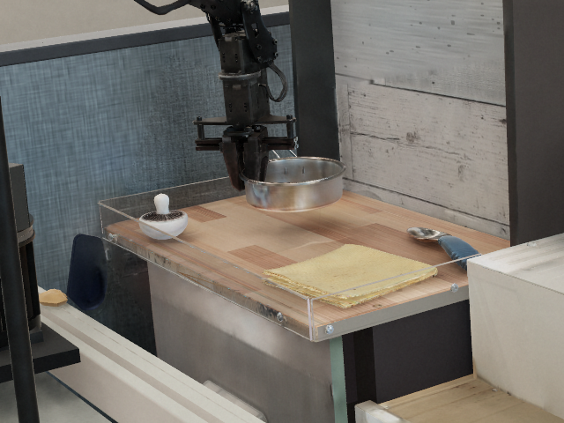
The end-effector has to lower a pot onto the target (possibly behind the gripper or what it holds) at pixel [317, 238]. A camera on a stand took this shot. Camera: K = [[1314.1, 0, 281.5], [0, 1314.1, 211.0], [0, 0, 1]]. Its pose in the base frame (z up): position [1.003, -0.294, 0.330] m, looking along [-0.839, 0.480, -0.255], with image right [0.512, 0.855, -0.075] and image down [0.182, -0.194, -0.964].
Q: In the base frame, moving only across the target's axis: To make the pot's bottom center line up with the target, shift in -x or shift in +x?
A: +x
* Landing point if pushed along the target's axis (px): (297, 233)
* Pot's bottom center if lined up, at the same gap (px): (314, 204)
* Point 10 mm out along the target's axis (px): (316, 228)
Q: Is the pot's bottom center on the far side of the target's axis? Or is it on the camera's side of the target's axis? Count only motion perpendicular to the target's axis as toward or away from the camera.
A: Far side
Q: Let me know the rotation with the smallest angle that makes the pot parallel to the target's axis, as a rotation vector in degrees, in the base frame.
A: [0, -1, 0]
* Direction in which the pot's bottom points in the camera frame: [0.06, 0.96, 0.28]
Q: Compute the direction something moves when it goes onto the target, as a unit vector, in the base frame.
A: [0.00, 0.00, -1.00]
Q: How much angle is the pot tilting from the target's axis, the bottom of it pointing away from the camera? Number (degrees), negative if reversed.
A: 1
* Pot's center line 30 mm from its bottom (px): (292, 168)
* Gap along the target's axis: 0.032 m
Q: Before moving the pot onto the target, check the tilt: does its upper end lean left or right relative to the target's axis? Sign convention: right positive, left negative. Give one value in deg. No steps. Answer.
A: 1
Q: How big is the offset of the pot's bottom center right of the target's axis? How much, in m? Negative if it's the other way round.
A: -0.018
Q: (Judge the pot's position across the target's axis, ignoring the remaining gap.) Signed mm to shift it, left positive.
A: -18 mm
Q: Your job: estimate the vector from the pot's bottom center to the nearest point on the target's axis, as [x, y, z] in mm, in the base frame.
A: [28.3, 4.1, 0.0]
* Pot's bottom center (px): (294, 200)
